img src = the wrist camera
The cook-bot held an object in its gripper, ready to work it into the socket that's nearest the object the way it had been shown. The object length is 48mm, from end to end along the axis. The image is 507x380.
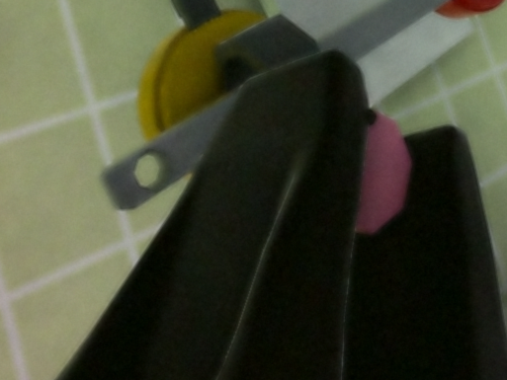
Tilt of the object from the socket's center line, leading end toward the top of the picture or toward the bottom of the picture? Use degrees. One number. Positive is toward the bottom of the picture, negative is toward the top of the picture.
-1.4
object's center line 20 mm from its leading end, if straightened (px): (240, 164)

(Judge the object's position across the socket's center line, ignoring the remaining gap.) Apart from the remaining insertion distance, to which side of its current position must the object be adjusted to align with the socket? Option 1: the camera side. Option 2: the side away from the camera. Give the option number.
1

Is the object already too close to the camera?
No
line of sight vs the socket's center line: 17.8°
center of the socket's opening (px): (153, 170)
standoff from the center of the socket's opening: 12.6 mm

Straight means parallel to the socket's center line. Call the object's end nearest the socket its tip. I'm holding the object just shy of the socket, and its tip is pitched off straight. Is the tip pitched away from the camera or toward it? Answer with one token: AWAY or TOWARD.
TOWARD

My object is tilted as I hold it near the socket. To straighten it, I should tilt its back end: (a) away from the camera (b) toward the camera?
b
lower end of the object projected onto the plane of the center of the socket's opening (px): (171, 167)
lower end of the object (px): (194, 166)

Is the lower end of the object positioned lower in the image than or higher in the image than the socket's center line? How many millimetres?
higher, 0.4 mm
